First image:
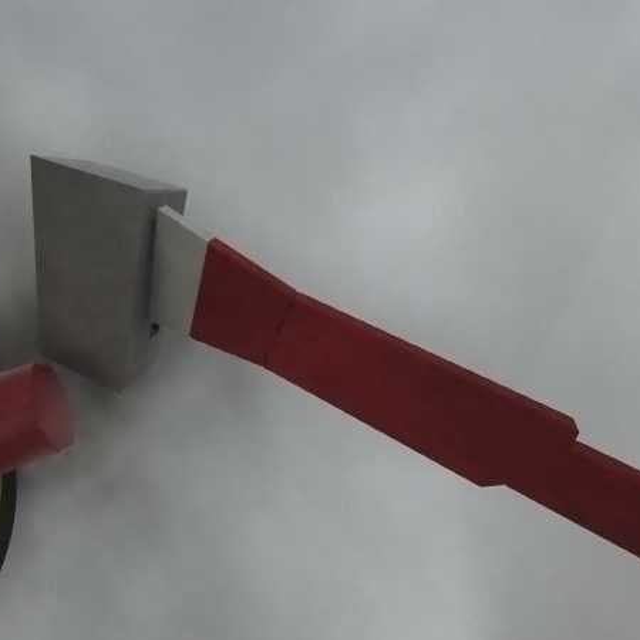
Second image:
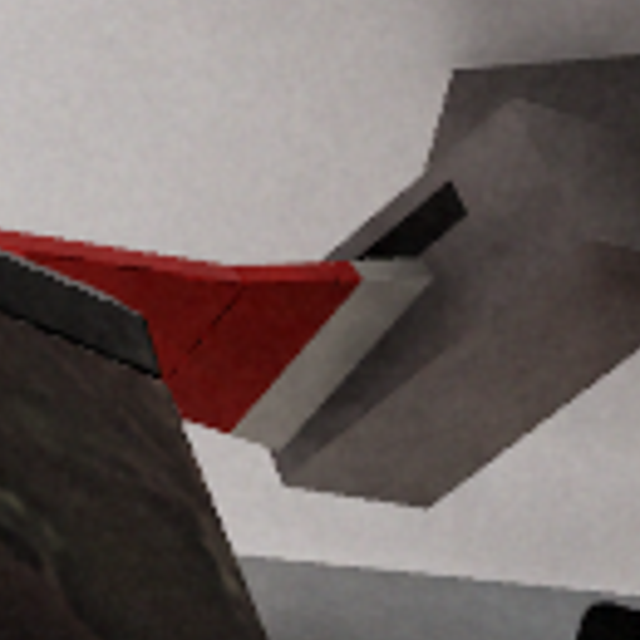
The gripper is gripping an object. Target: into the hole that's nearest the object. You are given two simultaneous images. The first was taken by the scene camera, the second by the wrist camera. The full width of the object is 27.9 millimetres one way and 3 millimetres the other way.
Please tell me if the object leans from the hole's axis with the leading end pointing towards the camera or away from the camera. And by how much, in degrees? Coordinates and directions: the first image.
5.1° away

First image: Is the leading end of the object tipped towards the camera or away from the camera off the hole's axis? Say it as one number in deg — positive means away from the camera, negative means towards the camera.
5.1
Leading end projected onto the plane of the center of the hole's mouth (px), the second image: (354, 357)
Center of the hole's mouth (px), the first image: (162, 285)
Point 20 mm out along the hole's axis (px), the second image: (245, 244)

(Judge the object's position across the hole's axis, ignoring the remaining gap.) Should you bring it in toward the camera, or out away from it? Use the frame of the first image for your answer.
Out away from it
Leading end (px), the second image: (348, 356)
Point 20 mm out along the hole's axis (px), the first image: (236, 313)
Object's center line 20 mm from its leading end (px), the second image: (243, 343)

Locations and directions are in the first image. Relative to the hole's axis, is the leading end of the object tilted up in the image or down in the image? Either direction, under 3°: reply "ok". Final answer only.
Up

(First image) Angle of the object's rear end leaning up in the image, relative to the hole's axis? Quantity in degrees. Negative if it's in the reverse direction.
-6.3
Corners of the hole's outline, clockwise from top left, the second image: (271, 329), (450, 179), (468, 214), (286, 364)
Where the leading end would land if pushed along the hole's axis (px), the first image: (151, 268)
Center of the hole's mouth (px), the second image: (366, 273)
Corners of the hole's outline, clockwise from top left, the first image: (167, 225), (176, 223), (158, 332), (149, 339)
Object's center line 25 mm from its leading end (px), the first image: (255, 320)

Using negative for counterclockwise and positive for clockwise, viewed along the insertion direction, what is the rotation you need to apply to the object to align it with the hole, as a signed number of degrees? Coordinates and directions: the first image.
+10.8°

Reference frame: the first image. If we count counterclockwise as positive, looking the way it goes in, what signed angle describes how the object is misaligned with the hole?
10.8°
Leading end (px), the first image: (155, 269)

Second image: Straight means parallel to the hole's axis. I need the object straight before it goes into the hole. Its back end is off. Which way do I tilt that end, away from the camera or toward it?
Away from the camera.

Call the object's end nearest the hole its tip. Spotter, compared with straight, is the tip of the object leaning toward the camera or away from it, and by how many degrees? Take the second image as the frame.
Away from the camera, 7.7°
